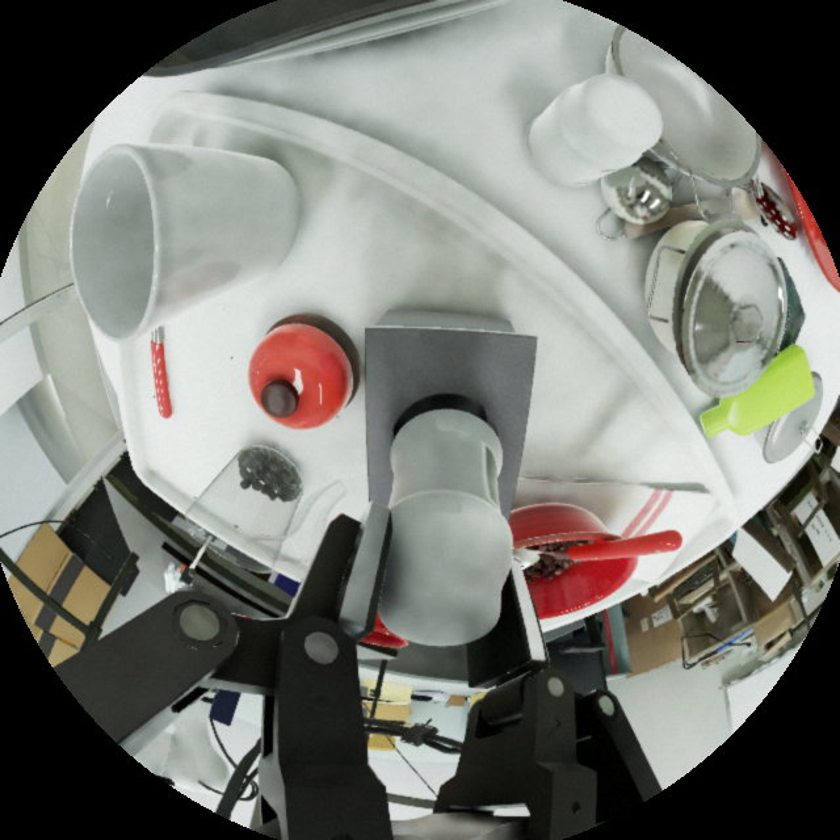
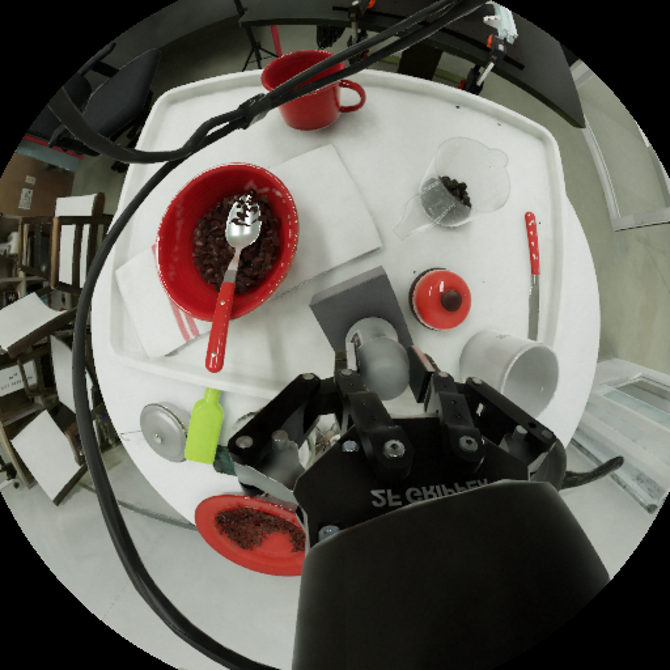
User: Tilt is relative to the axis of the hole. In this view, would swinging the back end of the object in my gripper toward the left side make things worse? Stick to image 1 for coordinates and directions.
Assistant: Yes

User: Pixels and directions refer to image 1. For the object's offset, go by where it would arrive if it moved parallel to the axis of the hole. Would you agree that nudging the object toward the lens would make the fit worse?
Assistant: No

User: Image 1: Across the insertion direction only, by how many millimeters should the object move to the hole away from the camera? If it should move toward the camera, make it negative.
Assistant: -2.2 mm

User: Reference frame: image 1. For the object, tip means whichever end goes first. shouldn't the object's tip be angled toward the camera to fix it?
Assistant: no

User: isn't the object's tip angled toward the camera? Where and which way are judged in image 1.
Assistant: yes

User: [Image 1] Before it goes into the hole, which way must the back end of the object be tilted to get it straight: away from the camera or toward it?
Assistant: The back end must be tilted 5° toward the camera.
